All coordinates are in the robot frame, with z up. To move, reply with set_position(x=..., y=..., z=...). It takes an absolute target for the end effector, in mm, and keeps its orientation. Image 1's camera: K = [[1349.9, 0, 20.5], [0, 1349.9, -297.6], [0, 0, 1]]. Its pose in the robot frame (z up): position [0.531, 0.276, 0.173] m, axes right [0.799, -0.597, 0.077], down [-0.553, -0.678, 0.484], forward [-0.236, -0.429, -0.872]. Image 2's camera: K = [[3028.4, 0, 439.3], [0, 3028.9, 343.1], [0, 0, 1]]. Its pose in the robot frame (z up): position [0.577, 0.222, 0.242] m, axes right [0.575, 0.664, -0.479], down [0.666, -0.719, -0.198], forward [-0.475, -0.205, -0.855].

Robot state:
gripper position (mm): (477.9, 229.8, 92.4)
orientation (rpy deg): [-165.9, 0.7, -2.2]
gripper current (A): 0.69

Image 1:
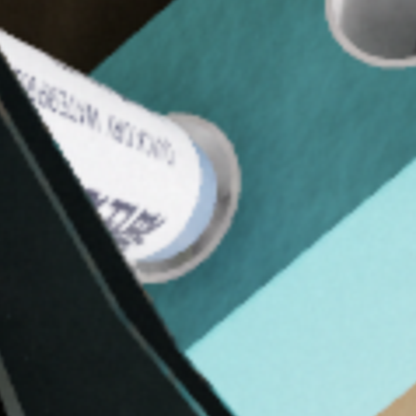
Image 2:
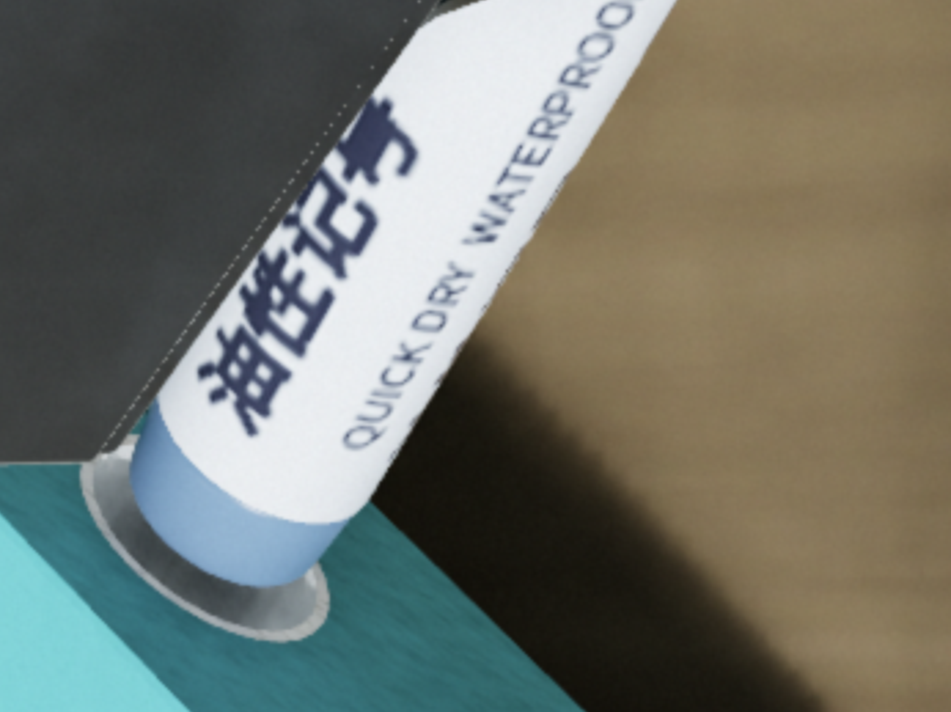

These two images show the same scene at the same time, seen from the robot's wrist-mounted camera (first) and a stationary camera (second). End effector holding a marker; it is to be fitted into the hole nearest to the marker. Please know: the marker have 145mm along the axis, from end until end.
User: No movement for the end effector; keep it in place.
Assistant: set_position(x=477.9, y=229.8, z=92.4)
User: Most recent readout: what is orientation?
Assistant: [-165.9, 0.7, -2.2]
